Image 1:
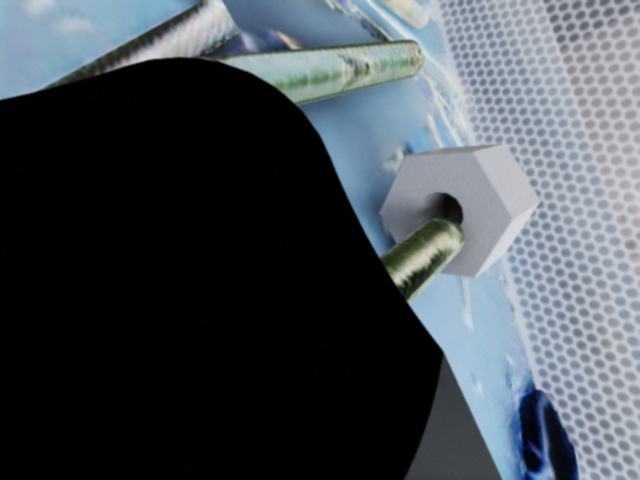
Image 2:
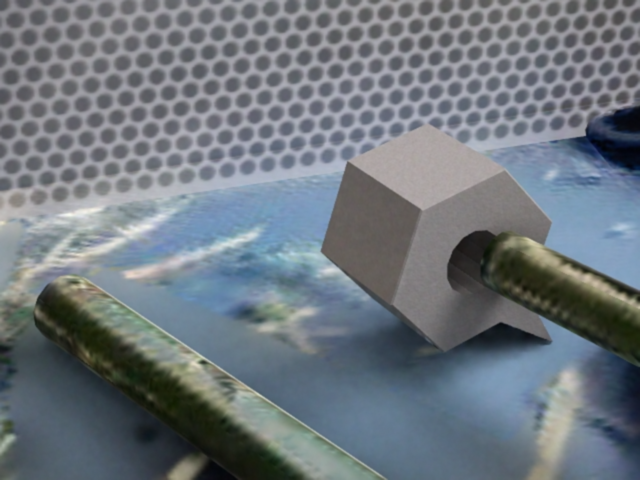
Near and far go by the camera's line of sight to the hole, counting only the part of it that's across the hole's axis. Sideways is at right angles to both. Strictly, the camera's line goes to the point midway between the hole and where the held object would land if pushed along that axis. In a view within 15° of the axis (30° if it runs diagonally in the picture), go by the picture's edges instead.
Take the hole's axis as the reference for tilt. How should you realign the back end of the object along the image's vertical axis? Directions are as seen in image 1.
Tilt it up
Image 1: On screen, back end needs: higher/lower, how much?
Higher, 6°
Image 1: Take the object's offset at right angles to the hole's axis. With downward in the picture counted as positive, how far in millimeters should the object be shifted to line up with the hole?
-11.4 mm
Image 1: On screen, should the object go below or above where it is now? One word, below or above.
above
